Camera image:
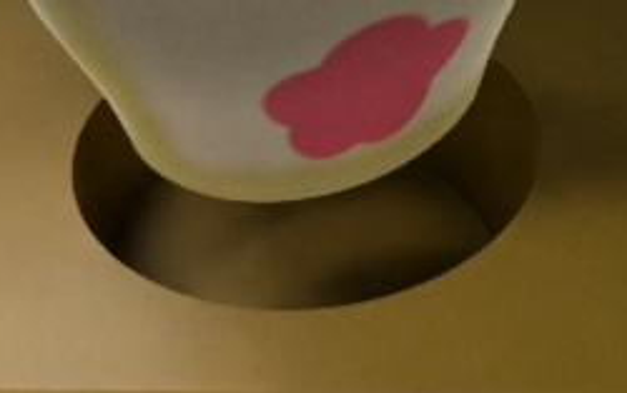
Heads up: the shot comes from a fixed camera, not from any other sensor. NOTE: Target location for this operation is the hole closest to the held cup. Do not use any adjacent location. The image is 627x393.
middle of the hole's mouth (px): [290, 141]
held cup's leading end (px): [293, 87]
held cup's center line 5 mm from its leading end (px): [290, 51]
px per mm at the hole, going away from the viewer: 5.3
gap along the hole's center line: 7 mm
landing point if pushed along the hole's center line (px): [291, 133]
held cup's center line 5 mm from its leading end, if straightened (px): [294, 51]

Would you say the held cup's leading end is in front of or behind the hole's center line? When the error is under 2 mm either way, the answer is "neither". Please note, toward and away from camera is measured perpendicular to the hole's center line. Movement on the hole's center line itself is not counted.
neither

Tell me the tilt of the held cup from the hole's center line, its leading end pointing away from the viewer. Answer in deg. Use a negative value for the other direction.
0

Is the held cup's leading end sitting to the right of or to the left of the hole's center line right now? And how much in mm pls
0 mm

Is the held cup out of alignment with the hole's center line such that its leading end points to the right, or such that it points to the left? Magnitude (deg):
right, 5 degrees
